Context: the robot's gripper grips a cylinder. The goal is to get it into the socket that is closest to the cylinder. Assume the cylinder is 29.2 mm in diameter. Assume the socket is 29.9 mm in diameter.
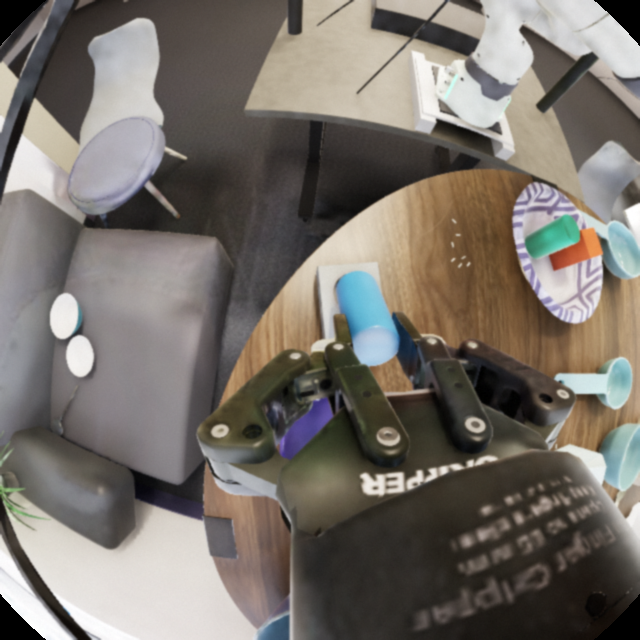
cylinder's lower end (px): [356, 288]
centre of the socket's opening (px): [353, 292]
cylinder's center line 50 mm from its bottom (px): [370, 335]
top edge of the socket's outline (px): [352, 272]
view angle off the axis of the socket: 15°
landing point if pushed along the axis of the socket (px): [353, 292]
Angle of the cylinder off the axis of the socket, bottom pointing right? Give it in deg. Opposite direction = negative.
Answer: -1
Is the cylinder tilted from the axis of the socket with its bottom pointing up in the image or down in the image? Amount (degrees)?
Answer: up, 43°
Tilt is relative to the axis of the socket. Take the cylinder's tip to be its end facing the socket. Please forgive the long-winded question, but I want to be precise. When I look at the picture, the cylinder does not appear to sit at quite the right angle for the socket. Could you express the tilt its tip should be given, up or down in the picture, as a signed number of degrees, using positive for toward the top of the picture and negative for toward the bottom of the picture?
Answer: -43°
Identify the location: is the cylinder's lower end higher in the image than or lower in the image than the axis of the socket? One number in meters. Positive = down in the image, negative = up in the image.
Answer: 0.000
